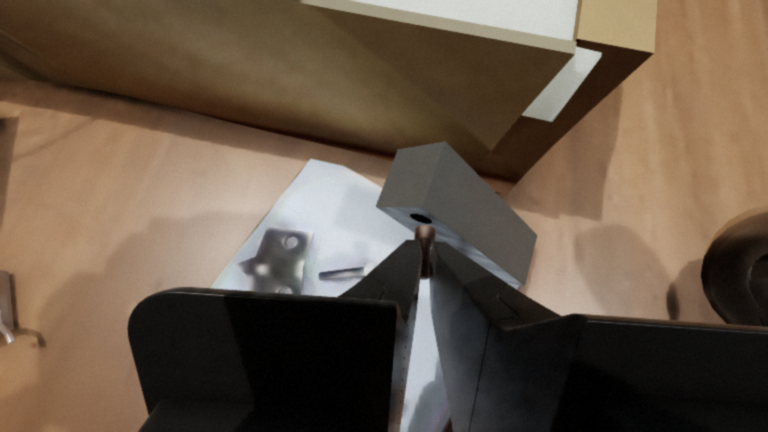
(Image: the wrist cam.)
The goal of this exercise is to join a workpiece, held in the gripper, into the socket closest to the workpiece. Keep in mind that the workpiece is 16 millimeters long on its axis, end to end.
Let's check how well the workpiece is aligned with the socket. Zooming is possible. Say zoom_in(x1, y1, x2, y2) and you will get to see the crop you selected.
zoom_in(360, 200, 470, 310)
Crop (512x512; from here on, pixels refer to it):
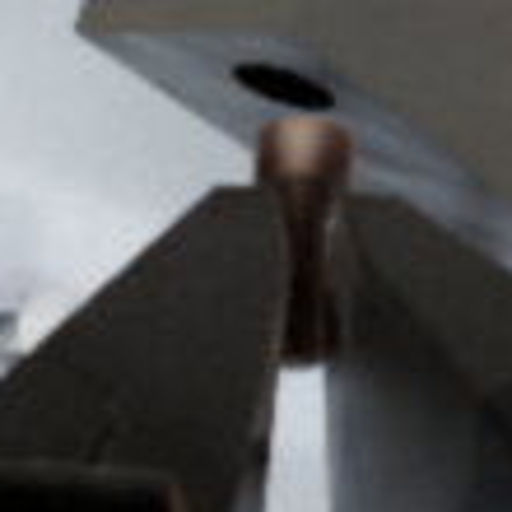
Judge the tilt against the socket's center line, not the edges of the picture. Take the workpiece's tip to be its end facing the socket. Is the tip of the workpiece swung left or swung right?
It's swung left.
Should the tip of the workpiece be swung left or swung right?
It should be swung right.
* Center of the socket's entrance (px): [283, 87]
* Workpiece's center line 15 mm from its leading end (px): [293, 344]
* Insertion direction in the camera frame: [0.34, -0.90, 0.28]
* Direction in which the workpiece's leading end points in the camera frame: [0.09, -0.91, 0.40]
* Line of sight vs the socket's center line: 72 degrees
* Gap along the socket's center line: 2.7 mm
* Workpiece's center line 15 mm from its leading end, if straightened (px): [234, 336]
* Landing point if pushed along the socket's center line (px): [316, 97]
